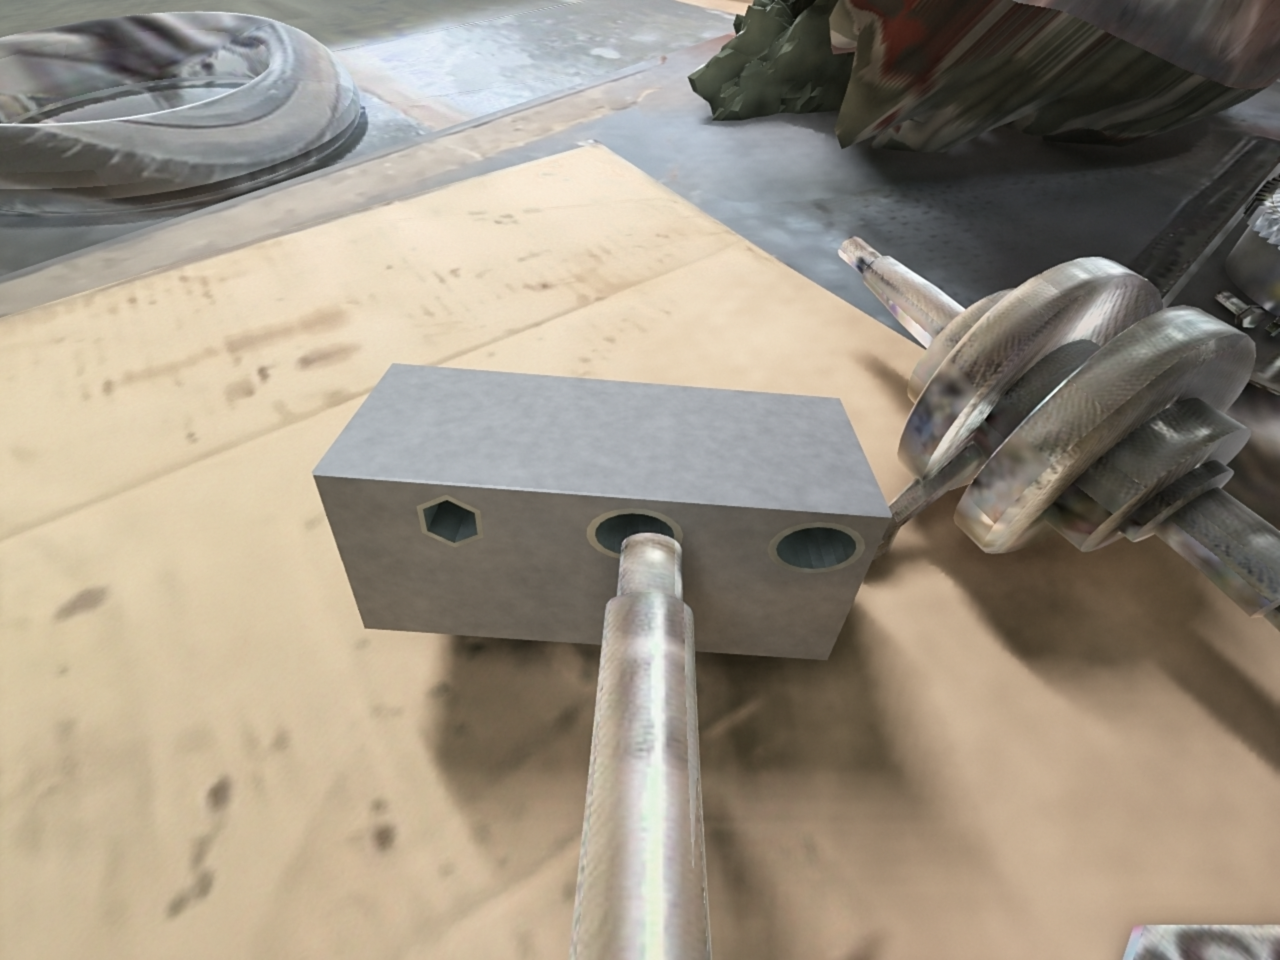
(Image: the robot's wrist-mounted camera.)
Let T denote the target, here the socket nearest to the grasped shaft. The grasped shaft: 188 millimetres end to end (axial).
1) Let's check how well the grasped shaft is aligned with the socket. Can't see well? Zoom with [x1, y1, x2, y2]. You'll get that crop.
[410, 420, 840, 850]
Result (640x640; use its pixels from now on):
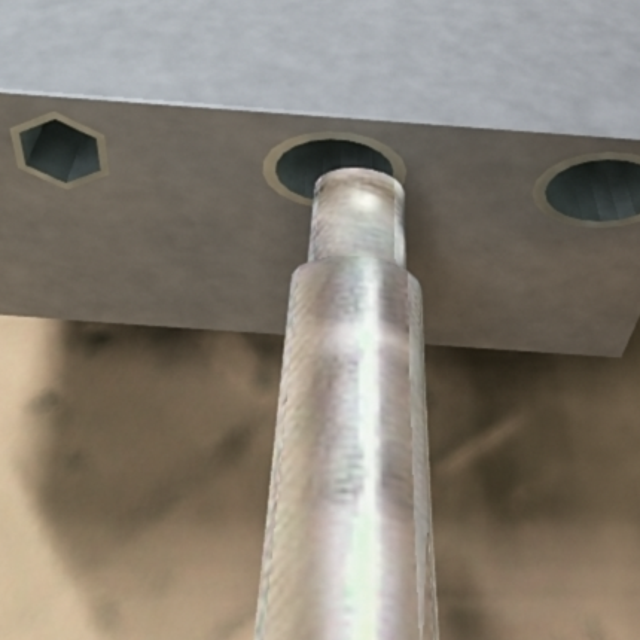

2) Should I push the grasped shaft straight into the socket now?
No. Swing the grasped shaft's tail end 2 deg toward the camera, pivoting on its leading end. Move the grasped shaft 4 mm left and 2 mm away from the camera. Then push it straight in.

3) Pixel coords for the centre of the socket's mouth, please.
(334, 171)

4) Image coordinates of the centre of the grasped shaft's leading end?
(359, 189)

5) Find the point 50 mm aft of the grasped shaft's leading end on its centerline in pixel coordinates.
(346, 571)

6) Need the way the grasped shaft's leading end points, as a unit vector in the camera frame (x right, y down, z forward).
[0.04, -0.65, 0.76]

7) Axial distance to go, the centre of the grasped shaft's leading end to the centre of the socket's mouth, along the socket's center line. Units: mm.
6 mm

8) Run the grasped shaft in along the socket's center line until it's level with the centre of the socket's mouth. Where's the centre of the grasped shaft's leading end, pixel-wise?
(359, 161)

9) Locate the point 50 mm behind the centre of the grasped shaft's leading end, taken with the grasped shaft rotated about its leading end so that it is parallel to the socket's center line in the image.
(352, 563)
